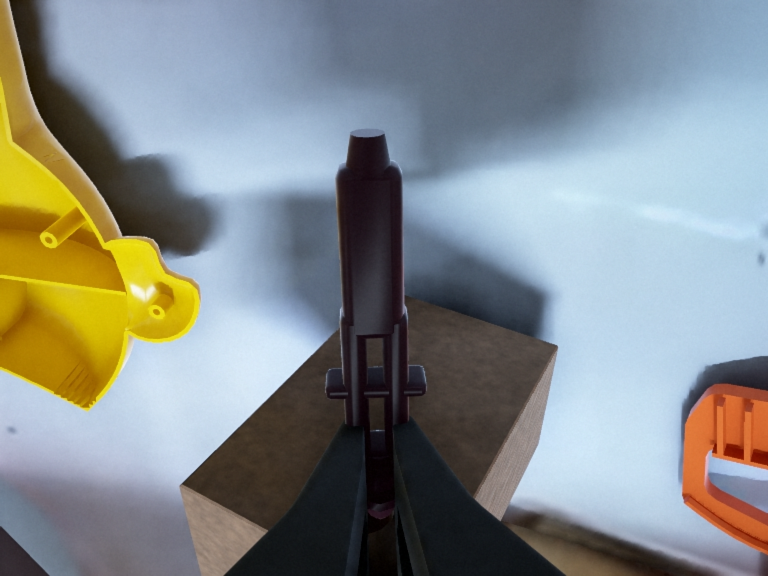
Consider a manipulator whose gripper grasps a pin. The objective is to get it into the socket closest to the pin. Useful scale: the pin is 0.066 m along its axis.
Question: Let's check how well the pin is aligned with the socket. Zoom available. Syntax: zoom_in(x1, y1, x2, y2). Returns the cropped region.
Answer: zoom_in(190, 186, 580, 576)
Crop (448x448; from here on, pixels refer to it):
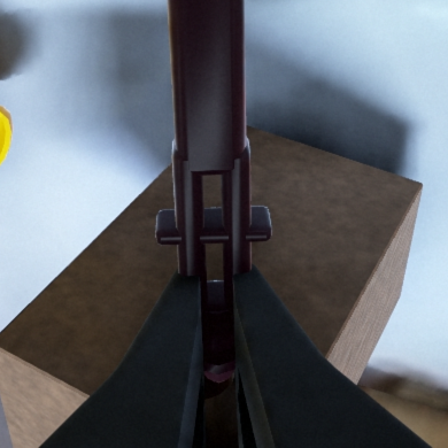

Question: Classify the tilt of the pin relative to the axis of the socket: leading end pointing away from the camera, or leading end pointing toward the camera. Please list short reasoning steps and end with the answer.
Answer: If it were straight, the pin would be seen about 37° from end-on
It's seen about 47° from end-on
Its rear end leans 47 - 37 = 10° away from the camera, so its leading end points toward the camera
Final answer: Toward

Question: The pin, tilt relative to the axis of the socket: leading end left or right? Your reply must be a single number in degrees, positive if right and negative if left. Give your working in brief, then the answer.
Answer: Leading end at (218, 376)
50 mm back along its center line: (208, 68)
If it were straight, that would be at (221, 101)
The difference has a component of 12.7 px left
At about 8.37 px/mm, that's 12.7 / 8.37 = 1.5 mm
Its rear end leans asin(1.5 / 50) = 2° that way, so its leading end points right
Final answer: 2

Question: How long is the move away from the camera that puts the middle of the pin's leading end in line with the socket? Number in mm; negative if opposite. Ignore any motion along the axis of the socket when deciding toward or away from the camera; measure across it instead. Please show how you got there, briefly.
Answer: Leading end at (218, 376), socket at (197, 364)
Gap along the axis ≈ 2.5 mm
Pushed straight in, it lands at (218, 386)
Its miss has a component of 22.4 px toward the camera
Scale that way ≈ 5.43 px/mm
Offset = 22.4 / 5.43 = 4.1 mm
Final answer: 4.1

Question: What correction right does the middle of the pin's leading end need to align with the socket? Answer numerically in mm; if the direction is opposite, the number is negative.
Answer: -3.3

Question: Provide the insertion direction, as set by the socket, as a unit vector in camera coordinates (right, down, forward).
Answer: [-0.01, 0.82, 0.57]

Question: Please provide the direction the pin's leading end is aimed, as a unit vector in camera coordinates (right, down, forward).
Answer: [0.02, 0.91, 0.42]
